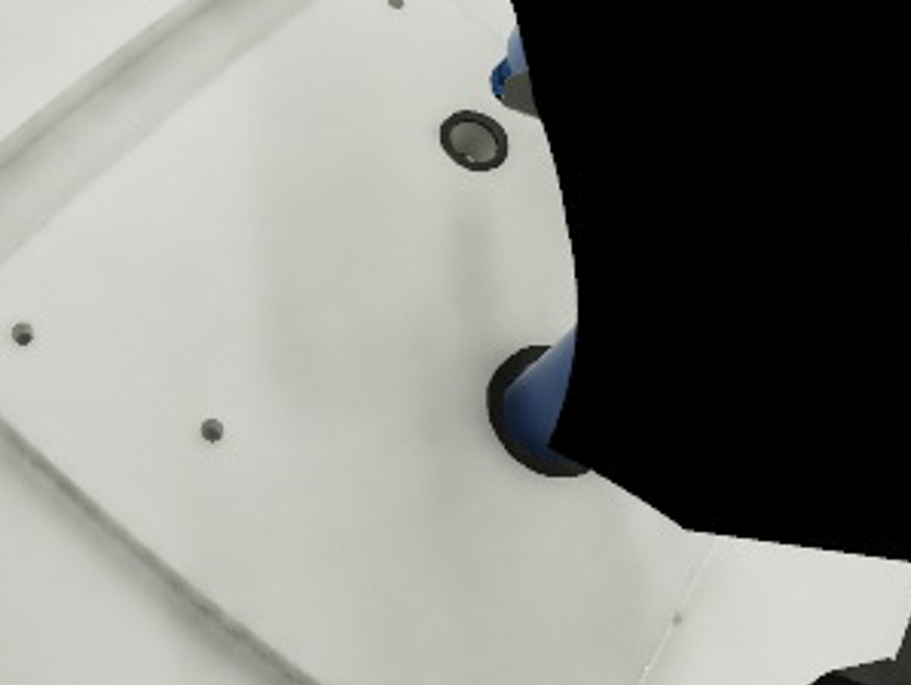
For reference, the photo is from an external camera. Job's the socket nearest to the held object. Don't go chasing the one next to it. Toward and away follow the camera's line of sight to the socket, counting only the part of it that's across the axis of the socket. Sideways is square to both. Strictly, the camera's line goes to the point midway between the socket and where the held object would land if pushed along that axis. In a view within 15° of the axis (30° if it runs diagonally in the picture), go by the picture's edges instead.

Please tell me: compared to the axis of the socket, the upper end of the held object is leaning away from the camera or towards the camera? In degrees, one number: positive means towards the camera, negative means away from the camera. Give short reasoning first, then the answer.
If it were straight, the held object would be seen about 44° from end-on
It's seen about 19° from end-on
Its upper end leans 44 - 19 = 25° towards the camera, so its lower end points away from the camera
=> +25

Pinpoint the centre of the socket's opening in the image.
(474, 140)

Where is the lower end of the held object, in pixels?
(513, 83)

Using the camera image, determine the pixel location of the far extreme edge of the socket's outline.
(485, 124)

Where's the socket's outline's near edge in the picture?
(464, 157)

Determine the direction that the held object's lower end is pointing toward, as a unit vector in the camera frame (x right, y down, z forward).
[-0.34, 0.00, 0.94]

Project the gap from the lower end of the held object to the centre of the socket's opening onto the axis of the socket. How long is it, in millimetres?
17.7 mm

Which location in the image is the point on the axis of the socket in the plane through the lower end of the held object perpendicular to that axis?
(512, 80)

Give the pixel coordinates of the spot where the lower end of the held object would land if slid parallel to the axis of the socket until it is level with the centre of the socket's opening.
(475, 143)

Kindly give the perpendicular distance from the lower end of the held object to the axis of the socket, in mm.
0.7
